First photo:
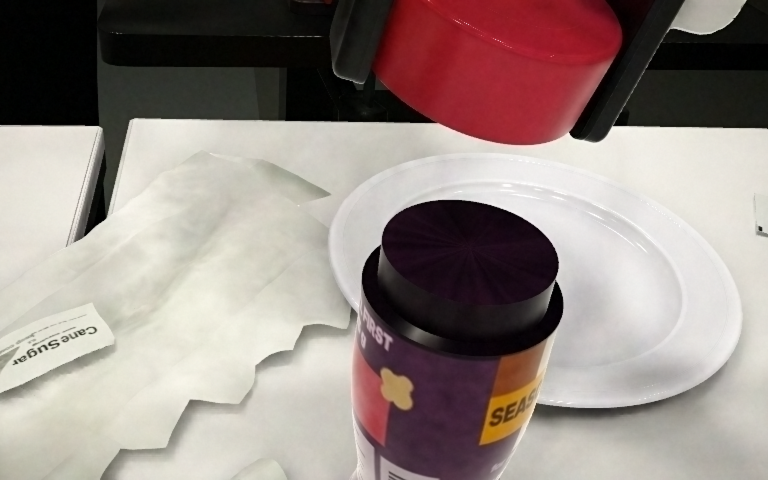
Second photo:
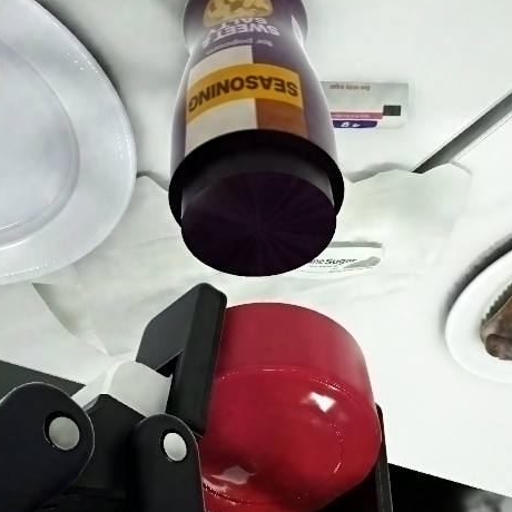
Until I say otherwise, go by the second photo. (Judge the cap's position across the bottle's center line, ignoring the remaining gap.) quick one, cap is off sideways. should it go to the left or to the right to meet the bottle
to the right

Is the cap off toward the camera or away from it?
away

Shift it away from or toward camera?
Toward

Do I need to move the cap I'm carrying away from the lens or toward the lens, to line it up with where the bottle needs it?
I need to move it toward the lens.

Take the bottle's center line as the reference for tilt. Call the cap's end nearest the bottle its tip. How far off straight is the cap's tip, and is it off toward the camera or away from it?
15.6°, away from the camera

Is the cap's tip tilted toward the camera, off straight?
No.
